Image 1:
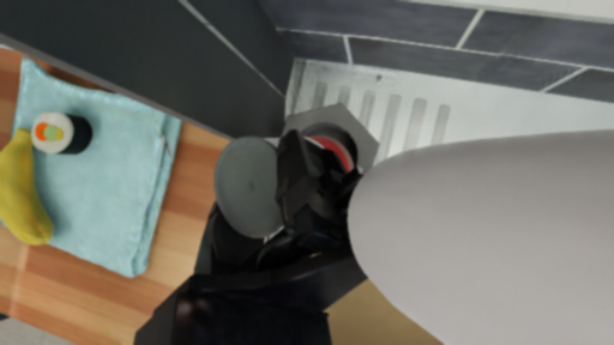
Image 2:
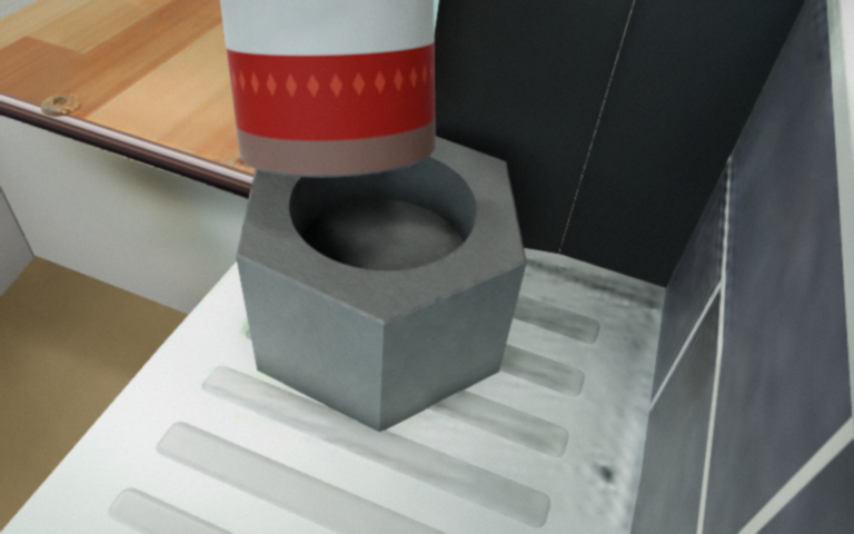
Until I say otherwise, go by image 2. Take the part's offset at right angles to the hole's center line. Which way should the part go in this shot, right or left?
It should go right.

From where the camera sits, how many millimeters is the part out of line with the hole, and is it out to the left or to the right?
10 mm, to the left

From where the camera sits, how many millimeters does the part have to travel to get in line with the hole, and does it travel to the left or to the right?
10 mm, to the right

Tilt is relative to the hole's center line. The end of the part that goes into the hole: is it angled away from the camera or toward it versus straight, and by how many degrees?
Toward the camera, 22°

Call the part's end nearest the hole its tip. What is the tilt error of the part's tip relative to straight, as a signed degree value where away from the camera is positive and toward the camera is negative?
-22°

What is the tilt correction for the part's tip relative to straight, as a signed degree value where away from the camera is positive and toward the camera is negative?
+22°

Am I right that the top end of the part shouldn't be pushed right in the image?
No

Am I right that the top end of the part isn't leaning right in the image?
Yes
